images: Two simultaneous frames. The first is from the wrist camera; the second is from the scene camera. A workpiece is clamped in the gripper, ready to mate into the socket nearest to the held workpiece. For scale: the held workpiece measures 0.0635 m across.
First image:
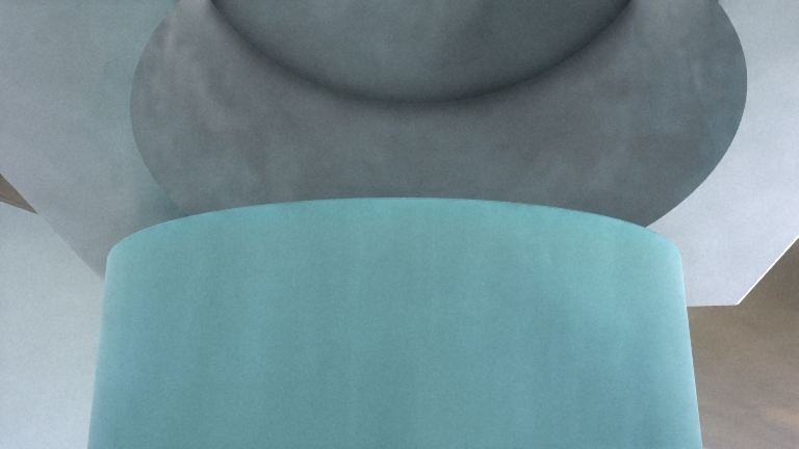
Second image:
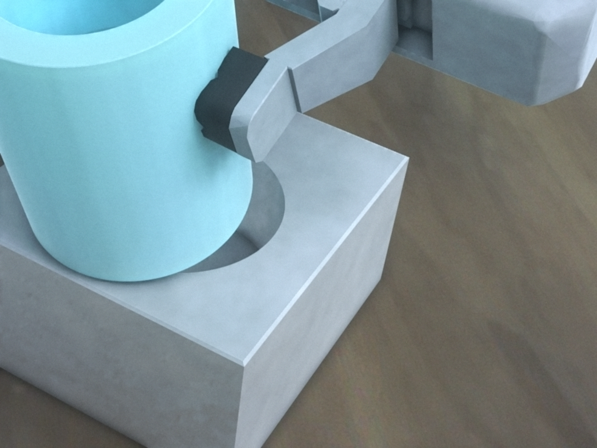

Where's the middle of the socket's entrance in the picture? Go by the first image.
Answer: (434, 161)

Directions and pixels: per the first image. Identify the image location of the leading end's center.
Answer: (394, 276)

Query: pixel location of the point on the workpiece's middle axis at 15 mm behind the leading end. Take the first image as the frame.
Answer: (395, 406)

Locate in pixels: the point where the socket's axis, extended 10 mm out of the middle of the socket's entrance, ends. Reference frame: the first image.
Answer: (438, 240)

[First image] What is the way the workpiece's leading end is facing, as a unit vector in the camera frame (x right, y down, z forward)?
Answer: [-0.01, -0.96, 0.26]

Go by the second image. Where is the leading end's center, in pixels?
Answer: (140, 186)

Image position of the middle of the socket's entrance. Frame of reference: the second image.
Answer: (176, 195)

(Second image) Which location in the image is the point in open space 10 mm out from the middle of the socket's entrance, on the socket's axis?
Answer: (177, 169)

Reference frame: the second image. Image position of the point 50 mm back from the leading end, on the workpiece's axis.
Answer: (107, 59)

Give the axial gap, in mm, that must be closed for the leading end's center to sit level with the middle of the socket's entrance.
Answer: 8.6 mm

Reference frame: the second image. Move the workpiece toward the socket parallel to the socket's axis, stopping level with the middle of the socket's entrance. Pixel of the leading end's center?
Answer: (139, 209)

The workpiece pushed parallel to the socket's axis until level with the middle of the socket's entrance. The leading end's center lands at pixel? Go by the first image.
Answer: (394, 214)

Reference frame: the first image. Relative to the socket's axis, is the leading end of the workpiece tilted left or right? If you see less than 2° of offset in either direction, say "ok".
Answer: ok

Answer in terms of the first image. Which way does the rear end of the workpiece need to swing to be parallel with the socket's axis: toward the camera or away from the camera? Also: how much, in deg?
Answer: toward, 14.9°

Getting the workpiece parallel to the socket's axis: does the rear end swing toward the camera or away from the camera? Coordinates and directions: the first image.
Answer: toward

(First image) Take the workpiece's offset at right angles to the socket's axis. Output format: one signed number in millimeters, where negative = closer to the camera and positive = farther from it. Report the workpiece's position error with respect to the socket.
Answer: 11.3

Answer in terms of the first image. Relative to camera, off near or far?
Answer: Far
